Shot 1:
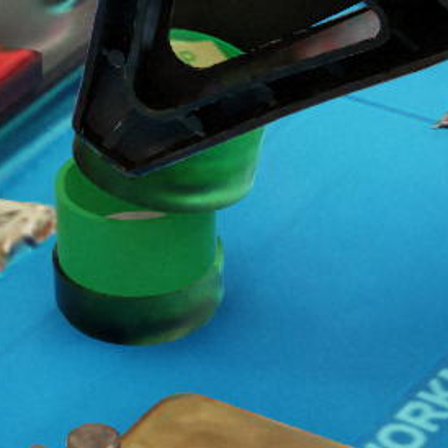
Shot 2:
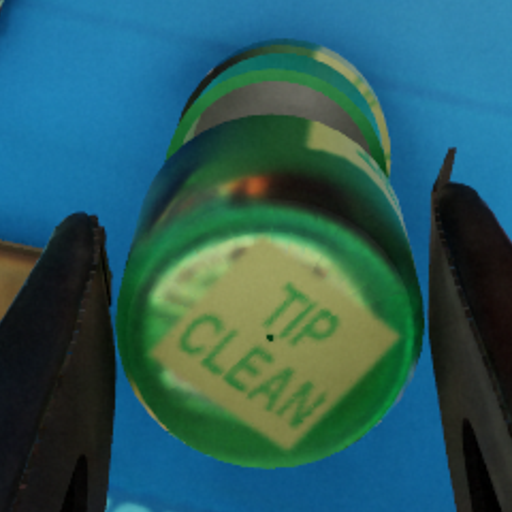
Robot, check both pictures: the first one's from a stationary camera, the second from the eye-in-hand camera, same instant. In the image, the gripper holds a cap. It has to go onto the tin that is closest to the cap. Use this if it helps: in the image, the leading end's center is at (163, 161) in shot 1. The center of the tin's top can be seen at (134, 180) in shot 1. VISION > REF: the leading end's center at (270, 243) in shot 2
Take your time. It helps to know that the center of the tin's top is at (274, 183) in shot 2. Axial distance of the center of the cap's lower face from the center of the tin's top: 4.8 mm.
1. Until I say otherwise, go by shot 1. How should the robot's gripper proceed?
Tilt the cap's rear end 11.7° to the left, pivoting on its leading end. Shift the cap 4.7 mm to the left and 2.2 mm away from the viewer. Then slide it straight on.
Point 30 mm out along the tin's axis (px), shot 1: (128, 16)
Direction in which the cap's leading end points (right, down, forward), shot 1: [-0.16, 0.80, 0.58]
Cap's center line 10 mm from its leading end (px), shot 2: (270, 294)
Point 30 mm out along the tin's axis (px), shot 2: (252, 276)
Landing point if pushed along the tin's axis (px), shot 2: (273, 230)
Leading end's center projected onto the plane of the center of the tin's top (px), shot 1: (164, 186)
